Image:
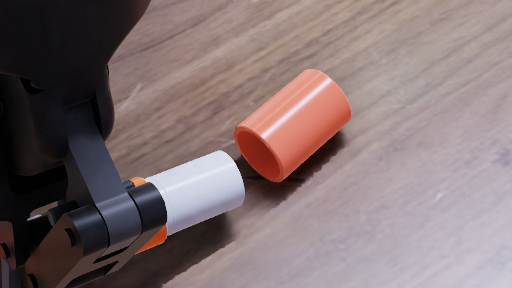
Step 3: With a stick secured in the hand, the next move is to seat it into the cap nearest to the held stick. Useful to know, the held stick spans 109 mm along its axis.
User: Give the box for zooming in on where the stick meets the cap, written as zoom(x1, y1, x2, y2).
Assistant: zoom(100, 60, 290, 250)
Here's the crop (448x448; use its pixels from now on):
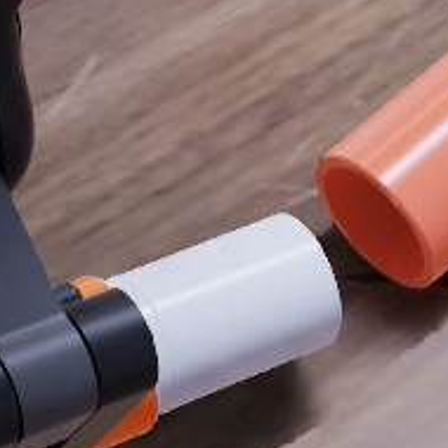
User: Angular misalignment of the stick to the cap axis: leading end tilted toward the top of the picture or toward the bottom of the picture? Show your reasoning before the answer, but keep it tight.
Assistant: Leading end at [304, 278]
20 mm back along its center line: [187, 325]
If it were straight, that would be at [206, 363]
The difference has a component of 40.8 px toward the top of the picture
At about 6.92 px/mm, that's 40.8 / 6.92 = 5.9 mm
Its tail end leans asin(5.9 / 20) = 17° that way, so its leading end points toward the bottom of the picture
=> down
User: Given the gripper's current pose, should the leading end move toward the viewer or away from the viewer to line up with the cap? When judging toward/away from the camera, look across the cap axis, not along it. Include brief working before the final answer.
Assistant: Leading end at [304, 278], cap at [373, 223]
Gap along the axis ≈ 15.3 mm
Pushed straight in, it lands at [377, 216]
Its miss has a component of 7.5 px toward the viewer
Scale that way ≈ 2.58 px/mm
Offset = 7.5 / 2.58 = 2.9 mm
=> away
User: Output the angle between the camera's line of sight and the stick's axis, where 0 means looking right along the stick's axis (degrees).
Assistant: 65
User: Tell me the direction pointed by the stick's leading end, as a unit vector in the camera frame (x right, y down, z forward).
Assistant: [0.84, -0.33, 0.44]
